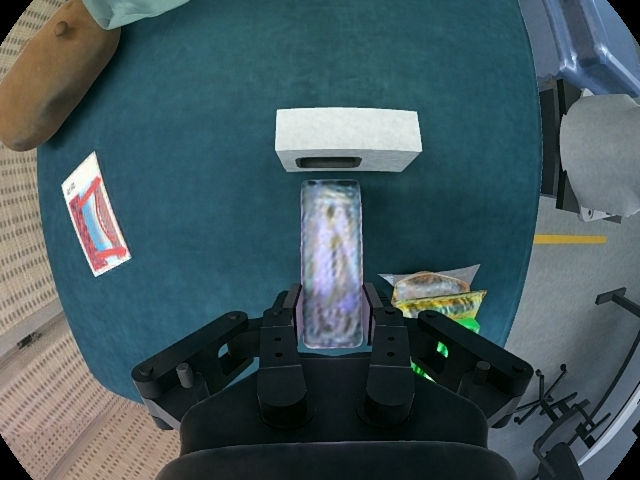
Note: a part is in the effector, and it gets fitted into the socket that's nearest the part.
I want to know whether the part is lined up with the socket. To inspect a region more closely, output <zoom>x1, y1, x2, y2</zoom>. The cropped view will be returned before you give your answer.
<zoom>150, 110, 450, 410</zoom>
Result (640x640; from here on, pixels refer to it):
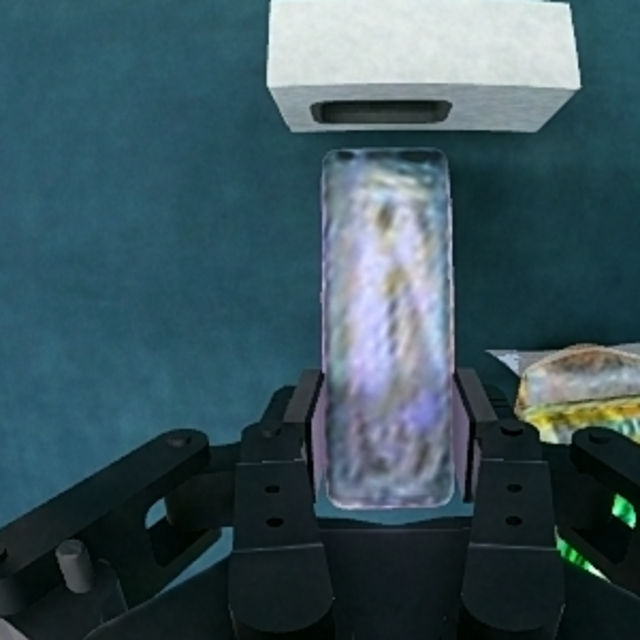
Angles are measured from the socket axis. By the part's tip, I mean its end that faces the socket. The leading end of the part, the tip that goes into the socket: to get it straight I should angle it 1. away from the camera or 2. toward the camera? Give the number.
2
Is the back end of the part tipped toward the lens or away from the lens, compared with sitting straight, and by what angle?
Toward the lens, 11°
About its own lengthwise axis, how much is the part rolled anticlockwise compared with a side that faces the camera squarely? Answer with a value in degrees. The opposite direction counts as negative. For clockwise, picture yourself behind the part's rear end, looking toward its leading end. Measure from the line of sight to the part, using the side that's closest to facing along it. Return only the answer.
0
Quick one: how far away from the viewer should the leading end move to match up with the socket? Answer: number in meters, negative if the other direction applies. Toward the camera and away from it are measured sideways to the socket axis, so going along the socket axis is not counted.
+0.0003
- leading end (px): (383, 156)
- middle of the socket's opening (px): (380, 112)
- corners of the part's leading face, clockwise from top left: (325, 146), (441, 143), (437, 166), (331, 168)
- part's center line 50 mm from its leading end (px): (387, 315)
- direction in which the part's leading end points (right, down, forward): [-0.01, -0.98, 0.22]
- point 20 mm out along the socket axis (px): (382, 172)
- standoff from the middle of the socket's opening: 0.0147 m
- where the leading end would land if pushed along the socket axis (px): (383, 112)
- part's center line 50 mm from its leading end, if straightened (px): (386, 317)
